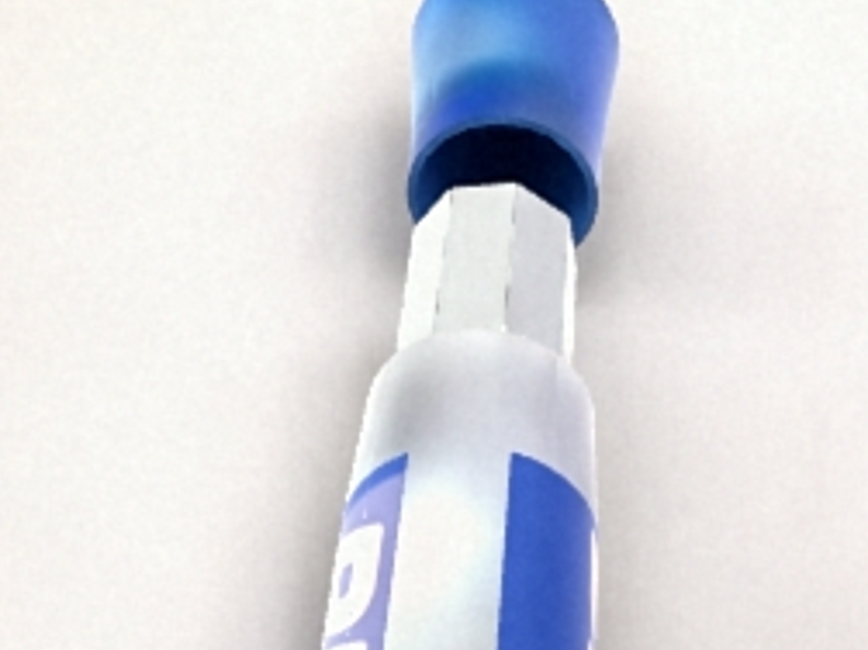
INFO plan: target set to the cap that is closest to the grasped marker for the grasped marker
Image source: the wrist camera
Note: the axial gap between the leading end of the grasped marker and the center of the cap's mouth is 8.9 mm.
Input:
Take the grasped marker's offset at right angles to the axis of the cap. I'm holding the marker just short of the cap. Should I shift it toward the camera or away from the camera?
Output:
I should shift it away from the camera.
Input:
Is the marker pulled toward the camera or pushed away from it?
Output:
pulled
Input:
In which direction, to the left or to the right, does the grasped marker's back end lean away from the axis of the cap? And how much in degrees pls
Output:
0.0 degrees
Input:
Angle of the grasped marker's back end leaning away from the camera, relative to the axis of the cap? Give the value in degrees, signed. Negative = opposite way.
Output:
1.0
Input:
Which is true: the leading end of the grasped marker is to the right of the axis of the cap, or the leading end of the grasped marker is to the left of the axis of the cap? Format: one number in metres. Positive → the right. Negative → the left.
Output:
0.000
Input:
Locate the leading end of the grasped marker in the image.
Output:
x=495, y=248
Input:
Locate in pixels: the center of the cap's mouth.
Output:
x=502, y=198
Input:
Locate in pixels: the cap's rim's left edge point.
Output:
x=414, y=189
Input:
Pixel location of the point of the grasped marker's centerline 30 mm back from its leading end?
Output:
x=469, y=528
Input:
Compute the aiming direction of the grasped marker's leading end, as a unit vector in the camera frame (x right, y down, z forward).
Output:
[0.03, -0.70, 0.71]
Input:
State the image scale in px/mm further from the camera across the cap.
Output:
10.0
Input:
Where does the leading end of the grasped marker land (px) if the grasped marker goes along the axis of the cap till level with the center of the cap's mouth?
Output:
x=501, y=182
